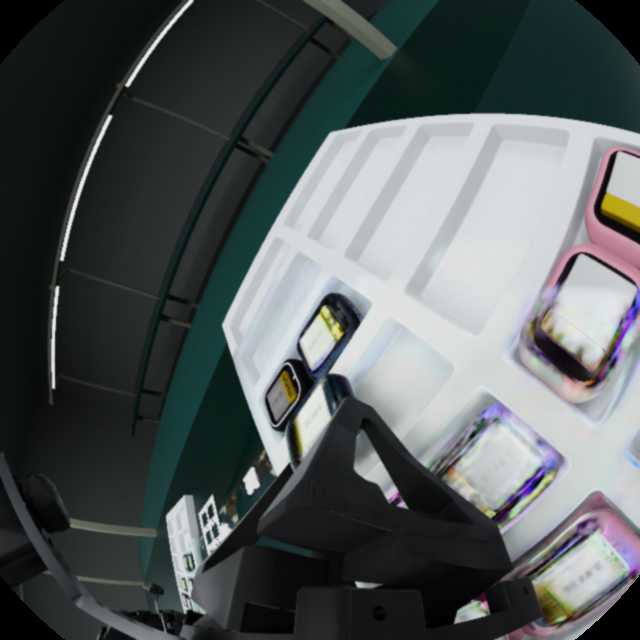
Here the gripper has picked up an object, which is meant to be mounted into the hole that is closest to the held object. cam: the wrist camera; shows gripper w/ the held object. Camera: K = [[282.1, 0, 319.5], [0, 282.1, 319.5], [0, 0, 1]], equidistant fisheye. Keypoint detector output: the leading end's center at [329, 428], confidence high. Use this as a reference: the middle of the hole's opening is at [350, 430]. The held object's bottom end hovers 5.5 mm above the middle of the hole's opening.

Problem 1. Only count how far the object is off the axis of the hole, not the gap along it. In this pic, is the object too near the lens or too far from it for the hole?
Too far

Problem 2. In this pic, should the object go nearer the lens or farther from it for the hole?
Nearer

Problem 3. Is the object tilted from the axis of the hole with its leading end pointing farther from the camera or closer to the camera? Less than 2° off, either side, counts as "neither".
closer

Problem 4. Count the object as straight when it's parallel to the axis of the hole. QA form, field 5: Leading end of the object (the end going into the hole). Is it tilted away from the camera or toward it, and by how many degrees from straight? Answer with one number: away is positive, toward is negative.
-8.9°

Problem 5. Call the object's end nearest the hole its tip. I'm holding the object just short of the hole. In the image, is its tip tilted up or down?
Down
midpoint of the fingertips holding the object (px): [329, 436]
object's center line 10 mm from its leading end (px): [313, 424]
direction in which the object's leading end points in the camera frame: [0.84, 0.38, 0.39]
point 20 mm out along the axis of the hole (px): [319, 429]
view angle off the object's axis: 57.7°
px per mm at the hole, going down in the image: 1.9
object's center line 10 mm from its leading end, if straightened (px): [314, 428]
